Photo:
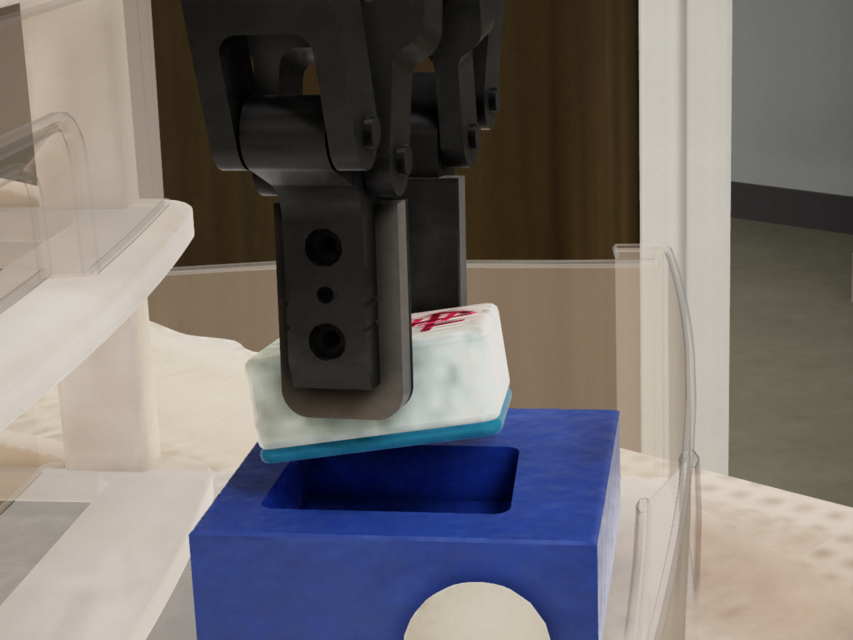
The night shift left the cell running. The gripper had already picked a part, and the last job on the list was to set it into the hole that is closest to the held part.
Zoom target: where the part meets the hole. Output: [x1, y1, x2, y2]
[220, 170, 690, 640]
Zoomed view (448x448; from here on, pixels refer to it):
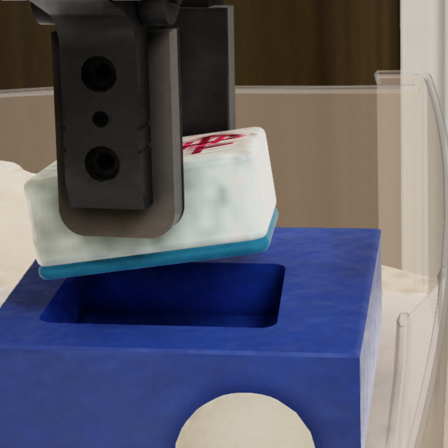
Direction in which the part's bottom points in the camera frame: [0.16, 0.98, 0.14]
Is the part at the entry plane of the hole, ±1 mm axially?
No
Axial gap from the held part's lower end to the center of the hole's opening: 9.0 mm
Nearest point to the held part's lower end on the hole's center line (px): (168, 248)
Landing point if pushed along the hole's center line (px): (169, 291)
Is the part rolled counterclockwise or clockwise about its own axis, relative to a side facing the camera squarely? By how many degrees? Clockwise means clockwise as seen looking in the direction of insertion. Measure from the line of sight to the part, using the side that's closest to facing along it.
12° clockwise
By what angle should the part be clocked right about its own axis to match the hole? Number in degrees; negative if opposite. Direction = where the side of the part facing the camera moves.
0
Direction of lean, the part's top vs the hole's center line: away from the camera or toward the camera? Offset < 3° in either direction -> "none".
Away
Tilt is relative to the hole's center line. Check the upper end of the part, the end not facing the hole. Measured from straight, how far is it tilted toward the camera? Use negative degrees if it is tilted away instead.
-8°
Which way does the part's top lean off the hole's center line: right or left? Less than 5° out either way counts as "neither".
Left
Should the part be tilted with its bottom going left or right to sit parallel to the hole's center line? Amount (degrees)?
7° left
